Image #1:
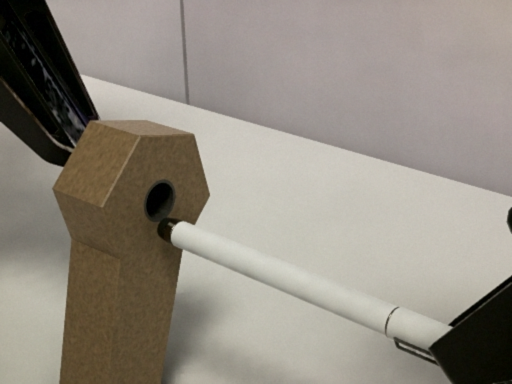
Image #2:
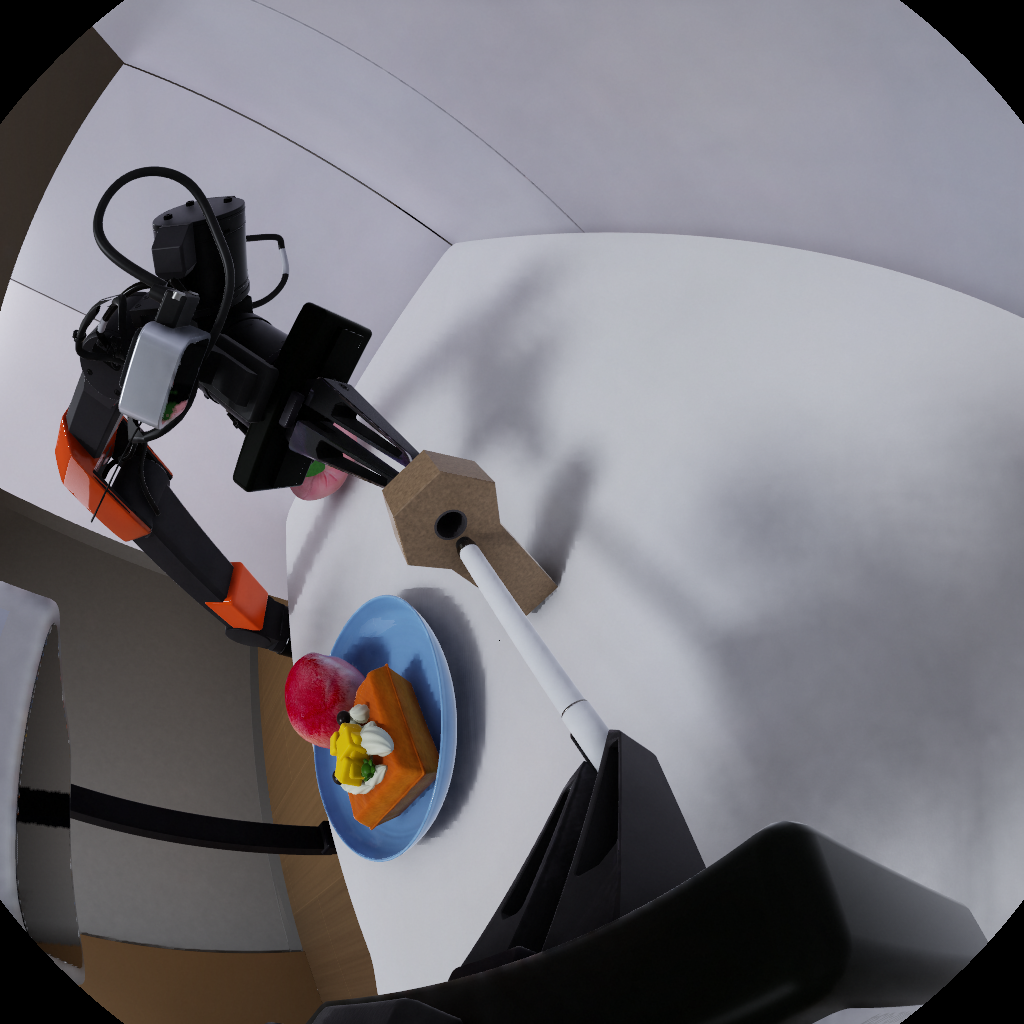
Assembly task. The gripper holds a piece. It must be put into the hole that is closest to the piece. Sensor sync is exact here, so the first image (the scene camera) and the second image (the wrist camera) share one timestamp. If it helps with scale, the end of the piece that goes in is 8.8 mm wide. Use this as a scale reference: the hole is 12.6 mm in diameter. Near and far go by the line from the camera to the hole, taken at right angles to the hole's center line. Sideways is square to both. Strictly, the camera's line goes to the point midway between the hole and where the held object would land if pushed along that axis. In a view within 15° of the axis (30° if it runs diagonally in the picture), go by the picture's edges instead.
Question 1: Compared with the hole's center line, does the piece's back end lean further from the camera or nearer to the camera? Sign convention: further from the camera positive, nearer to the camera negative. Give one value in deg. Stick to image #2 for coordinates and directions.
+1

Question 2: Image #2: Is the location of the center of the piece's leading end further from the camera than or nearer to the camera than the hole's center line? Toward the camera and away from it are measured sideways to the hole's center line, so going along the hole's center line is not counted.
Further
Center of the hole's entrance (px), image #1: [160, 200]
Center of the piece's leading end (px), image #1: [161, 226]
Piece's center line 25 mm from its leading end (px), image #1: [216, 248]
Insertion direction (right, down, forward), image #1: [-0.77, -0.25, 0.59]
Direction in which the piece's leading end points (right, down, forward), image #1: [-0.76, -0.27, 0.60]
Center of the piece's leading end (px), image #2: [461, 541]
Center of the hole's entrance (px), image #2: [450, 525]
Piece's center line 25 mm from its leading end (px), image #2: [484, 576]
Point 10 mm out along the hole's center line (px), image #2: [459, 537]
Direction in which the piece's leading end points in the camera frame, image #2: [-0.43, -0.49, 0.75]
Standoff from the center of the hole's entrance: 3.4 mm
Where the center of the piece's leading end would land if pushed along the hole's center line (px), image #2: [459, 536]
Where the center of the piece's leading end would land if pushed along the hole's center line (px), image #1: [153, 223]
